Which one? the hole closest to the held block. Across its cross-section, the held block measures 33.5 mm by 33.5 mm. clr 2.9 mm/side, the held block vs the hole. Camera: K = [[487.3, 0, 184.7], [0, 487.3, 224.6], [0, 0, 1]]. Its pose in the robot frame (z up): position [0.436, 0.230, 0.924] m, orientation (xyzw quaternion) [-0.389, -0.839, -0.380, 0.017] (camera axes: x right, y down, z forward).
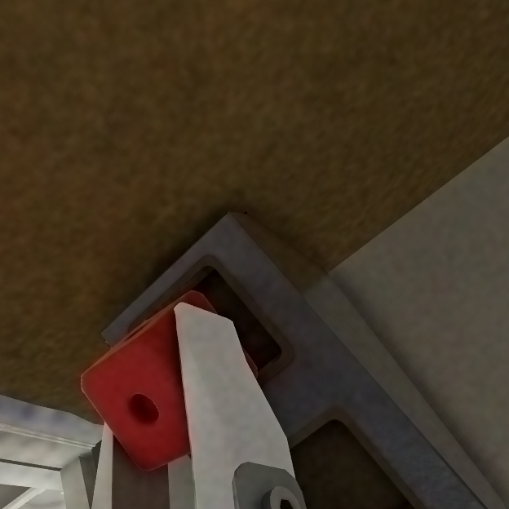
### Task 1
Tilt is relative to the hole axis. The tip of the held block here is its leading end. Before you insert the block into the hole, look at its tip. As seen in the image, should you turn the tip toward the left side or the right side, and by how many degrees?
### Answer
The left side, 5 degrees

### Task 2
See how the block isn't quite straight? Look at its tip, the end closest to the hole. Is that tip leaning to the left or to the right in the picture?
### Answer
Right

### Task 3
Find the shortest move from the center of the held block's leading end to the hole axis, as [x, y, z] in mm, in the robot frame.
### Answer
[0.0, -0.1, -0.2]

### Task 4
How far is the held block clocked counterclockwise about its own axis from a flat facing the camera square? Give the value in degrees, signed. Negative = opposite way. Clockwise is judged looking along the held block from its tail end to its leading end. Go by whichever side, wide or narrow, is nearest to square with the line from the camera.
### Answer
-15

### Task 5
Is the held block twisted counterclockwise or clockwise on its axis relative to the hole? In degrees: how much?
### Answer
8° clockwise

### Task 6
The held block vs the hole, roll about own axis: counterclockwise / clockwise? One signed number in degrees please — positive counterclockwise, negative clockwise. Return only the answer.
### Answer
-8

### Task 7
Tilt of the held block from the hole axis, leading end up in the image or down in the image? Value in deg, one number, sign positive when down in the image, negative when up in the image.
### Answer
-17

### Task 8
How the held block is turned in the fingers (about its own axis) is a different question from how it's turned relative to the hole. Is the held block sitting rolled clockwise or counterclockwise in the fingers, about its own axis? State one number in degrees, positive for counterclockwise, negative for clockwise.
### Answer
-9

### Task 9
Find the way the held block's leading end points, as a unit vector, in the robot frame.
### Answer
[-0.26, 0.72, -0.64]

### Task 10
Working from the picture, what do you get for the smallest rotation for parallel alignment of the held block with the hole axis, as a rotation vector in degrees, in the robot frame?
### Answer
[9, -8, -13]

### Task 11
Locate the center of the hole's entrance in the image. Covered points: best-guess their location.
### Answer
(204, 341)

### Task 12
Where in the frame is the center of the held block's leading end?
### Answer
(195, 348)

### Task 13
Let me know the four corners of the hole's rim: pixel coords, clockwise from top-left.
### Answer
(133, 331), (209, 261), (286, 353), (200, 422)

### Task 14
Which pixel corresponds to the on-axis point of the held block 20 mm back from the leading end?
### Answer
(166, 382)

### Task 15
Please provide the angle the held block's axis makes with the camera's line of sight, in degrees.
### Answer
40

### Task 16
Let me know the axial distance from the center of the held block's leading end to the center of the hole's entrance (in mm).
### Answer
10.1

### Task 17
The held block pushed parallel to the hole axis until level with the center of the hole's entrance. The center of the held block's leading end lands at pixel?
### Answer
(205, 342)
